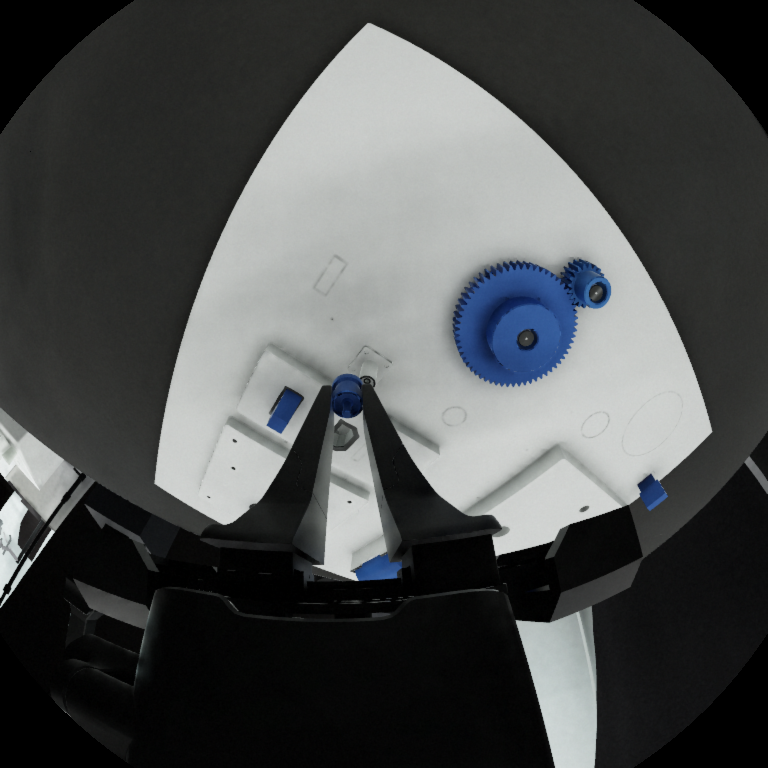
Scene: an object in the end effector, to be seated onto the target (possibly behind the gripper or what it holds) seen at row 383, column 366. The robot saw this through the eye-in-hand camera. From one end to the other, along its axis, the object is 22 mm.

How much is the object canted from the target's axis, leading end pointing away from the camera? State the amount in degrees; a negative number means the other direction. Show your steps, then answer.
Leading end at (347, 387)
20 mm back along its center line: (347, 411)
If it were straight, that would be at (340, 414)
The difference has a component of 3.9 px nearer to the camera
At about 1.93 px/mm, that's 3.9 / 1.93 = 2.0 mm
Its back end leans asin(2.0 / 20) = 6° that way, so its leading end points further from the camera
Answer: 6

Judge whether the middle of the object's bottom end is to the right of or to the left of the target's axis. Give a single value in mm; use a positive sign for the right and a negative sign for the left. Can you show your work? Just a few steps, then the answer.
Leading end at (347, 387), target at (366, 383)
Gap along the axis ≈ 5.6 mm
Pushed straight on, it lands at (349, 381)
Its miss has a component of 17.1 px to the left
Scale that way ≈ 2.12 px/mm
Offset = 17.1 / 2.12 = 8.1 mm
Answer: -8.1

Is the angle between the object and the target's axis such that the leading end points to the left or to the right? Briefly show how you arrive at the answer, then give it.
Leading end at (347, 387)
20 mm back along its center line: (347, 411)
If it were straight, that would be at (340, 414)
The difference has a component of 6.1 px to the right
At about 2.48 px/mm, that's 6.1 / 2.48 = 2.5 mm
Its back end leans asin(2.5 / 20) = 7° that way, so its leading end points to the left
Answer: left

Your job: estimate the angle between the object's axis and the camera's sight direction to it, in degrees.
29°

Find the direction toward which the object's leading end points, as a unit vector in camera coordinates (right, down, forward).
[-0.09, -0.47, 0.88]
